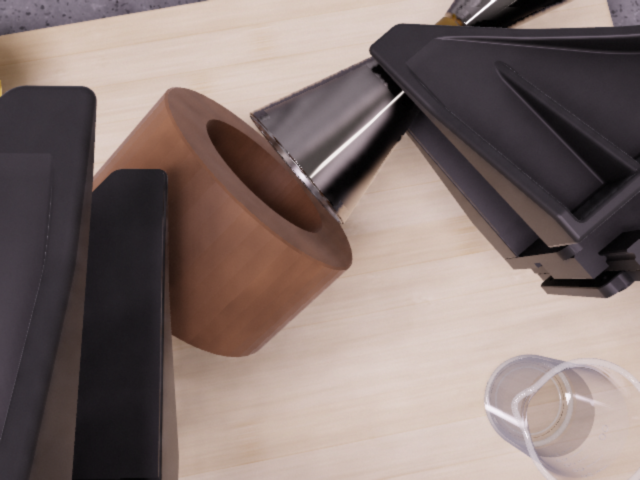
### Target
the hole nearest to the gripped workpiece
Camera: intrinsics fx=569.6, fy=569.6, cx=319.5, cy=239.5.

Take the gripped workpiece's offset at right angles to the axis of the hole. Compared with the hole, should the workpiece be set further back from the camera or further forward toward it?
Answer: Further back
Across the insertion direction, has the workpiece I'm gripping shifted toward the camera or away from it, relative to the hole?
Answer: It has shifted toward the camera.
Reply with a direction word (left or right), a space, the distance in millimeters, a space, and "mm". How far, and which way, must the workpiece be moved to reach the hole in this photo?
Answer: left 5 mm
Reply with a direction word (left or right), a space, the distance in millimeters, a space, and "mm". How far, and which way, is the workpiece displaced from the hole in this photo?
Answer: right 5 mm
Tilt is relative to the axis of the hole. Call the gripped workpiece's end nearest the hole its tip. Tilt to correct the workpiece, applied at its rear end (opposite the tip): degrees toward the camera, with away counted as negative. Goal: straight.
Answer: 15°
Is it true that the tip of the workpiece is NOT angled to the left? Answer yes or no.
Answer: no
